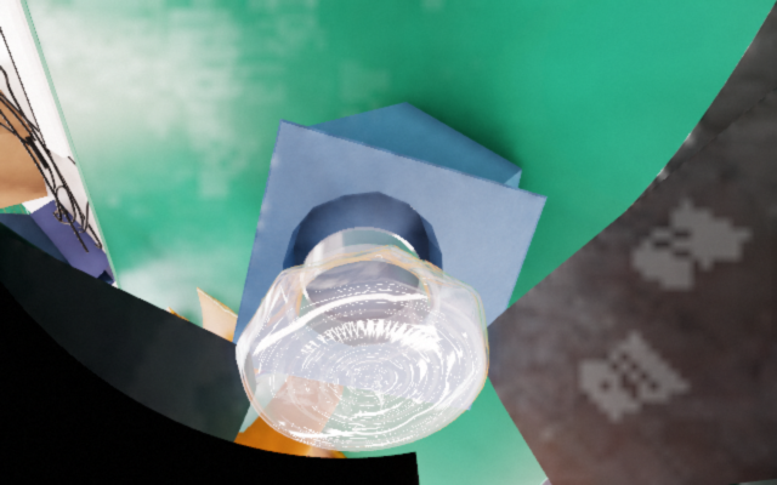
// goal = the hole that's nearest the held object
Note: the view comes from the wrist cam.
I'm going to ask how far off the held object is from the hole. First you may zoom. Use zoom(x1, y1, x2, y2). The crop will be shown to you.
zoom(180, 80, 500, 400)
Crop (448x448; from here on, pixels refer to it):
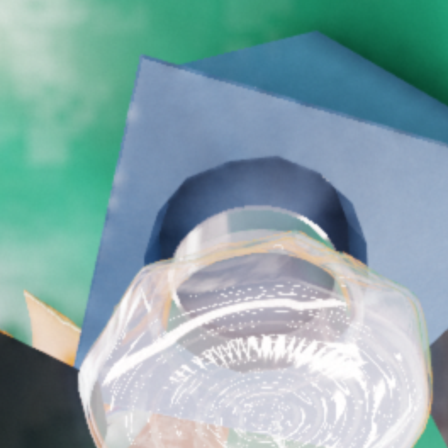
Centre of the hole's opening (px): (258, 269)
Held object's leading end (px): (255, 280)
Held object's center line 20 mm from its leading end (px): (259, 336)
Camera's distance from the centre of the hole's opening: 13.8 cm
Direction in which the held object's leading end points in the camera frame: [-0.10, -0.51, 0.85]
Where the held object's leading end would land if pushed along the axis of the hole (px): (255, 270)
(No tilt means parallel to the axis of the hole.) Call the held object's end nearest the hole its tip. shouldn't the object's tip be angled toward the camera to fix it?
no
